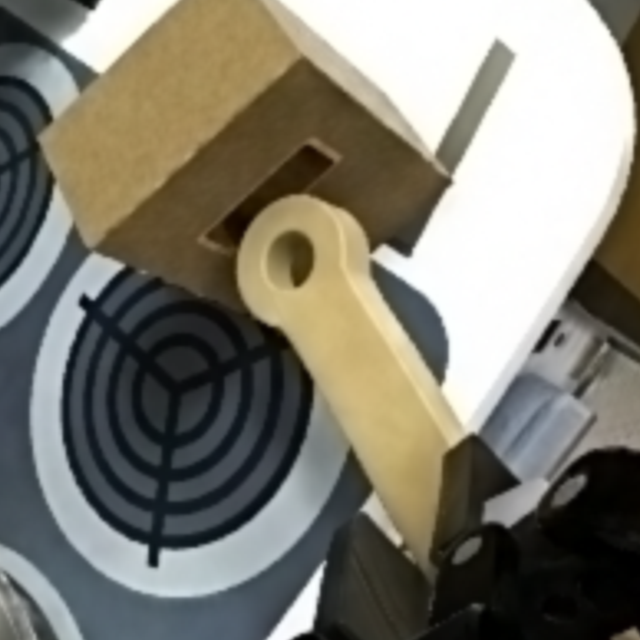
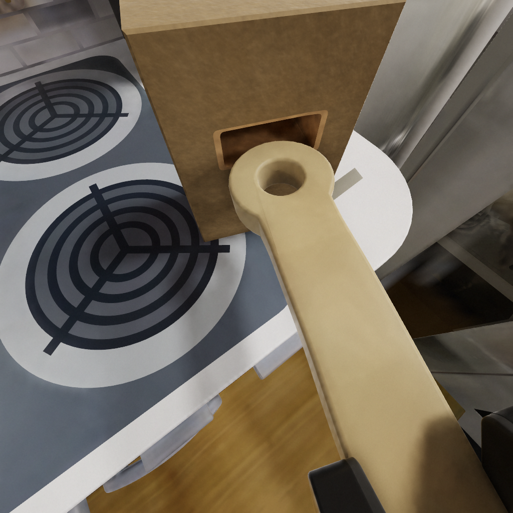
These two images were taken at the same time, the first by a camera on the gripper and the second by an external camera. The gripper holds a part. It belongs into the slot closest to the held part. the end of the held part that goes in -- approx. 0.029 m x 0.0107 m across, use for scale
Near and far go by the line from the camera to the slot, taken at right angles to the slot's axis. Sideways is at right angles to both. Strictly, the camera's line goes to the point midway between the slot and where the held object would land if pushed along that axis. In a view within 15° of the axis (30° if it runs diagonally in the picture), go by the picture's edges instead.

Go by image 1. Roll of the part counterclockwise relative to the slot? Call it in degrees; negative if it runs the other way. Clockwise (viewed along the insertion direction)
6

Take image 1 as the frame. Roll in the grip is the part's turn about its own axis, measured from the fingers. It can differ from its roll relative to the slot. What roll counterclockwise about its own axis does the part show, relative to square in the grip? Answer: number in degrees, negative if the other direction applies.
4

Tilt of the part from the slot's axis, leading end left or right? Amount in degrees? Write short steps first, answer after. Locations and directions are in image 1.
Leading end at [272, 217]
50 mm back along its center line: [379, 394]
If it were straight, that would be at [383, 394]
The difference has a component of 3.4 px left
At about 5.05 px/mm, that's 3.4 / 5.05 = 0.7 mm
Its tail end leans asin(0.7 / 50) = 1° that way, so its leading end points right
Answer: 1° right

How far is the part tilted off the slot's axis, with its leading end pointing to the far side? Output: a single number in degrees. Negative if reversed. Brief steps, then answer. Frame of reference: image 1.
Leading end at [272, 217]
50 mm back along its center line: [379, 394]
If it were straight, that would be at [383, 394]
The difference has a component of 1.9 px to the near side
At about 1.86 px/mm, that's 1.9 / 1.86 = 1.0 mm
Its tail end leans asin(1.0 / 50) = 1° that way, so its leading end points to the far side
Answer: 1

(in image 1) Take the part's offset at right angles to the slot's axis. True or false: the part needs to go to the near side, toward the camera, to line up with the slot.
True

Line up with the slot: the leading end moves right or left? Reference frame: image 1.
Right

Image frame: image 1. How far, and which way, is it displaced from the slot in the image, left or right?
1.7 mm left
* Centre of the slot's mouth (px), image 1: [269, 199]
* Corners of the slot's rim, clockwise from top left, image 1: [201, 235], [307, 141], [336, 162], [234, 251]
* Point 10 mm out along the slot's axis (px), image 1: [290, 231]
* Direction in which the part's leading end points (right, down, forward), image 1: [-0.42, -0.67, 0.62]
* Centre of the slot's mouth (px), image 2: [271, 141]
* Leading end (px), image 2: [264, 155]
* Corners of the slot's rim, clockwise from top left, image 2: [219, 131], [323, 112], [312, 150], [224, 168]
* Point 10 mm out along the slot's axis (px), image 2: [281, 163]
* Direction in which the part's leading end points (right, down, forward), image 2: [-0.27, -0.85, 0.44]
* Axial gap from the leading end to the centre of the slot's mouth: 2.1 mm
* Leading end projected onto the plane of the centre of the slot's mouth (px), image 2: [263, 151]
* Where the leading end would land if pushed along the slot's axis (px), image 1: [268, 210]

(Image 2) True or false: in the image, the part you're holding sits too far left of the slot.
True
